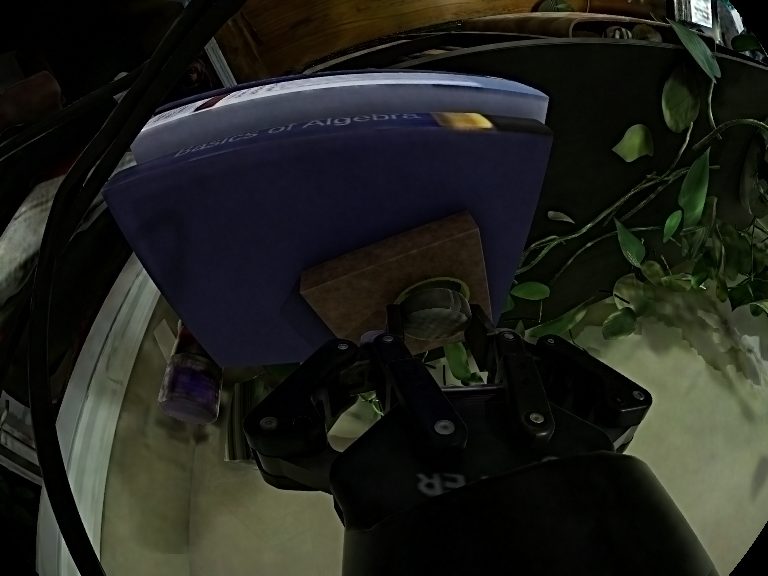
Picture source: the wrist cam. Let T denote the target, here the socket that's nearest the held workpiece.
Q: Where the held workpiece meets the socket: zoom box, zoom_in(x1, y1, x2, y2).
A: zoom_in(380, 220, 540, 380)
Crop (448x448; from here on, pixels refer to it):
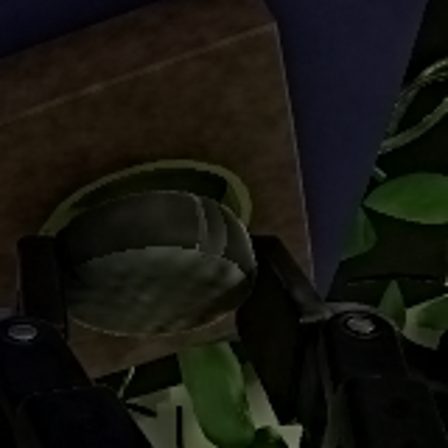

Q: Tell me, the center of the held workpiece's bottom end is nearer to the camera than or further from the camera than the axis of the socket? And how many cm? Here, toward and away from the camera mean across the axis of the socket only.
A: Nearer, 0.44 cm

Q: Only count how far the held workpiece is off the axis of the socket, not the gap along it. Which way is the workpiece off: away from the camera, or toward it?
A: toward

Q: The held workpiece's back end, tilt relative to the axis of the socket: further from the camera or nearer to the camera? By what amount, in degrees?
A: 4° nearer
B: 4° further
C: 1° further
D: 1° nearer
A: B

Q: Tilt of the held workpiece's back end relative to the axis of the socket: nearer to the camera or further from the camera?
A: Further

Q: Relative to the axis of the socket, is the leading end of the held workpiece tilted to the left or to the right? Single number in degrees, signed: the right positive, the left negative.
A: 9

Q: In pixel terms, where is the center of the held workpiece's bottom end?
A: [146, 235]

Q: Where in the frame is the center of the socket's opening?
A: [145, 234]

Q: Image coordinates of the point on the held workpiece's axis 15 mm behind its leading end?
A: [153, 300]

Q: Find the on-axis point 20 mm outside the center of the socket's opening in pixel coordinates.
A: [169, 310]

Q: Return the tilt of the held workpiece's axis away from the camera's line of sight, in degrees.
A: 55°

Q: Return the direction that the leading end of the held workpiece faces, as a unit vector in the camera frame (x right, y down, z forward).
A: [0.00, -0.79, 0.62]

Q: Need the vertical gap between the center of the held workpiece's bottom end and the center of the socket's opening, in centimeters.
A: 0.40 cm

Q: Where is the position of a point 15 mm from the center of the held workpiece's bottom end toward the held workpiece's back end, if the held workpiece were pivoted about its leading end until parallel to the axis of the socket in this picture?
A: [164, 294]

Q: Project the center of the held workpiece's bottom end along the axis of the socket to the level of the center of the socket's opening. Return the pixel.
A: [141, 221]
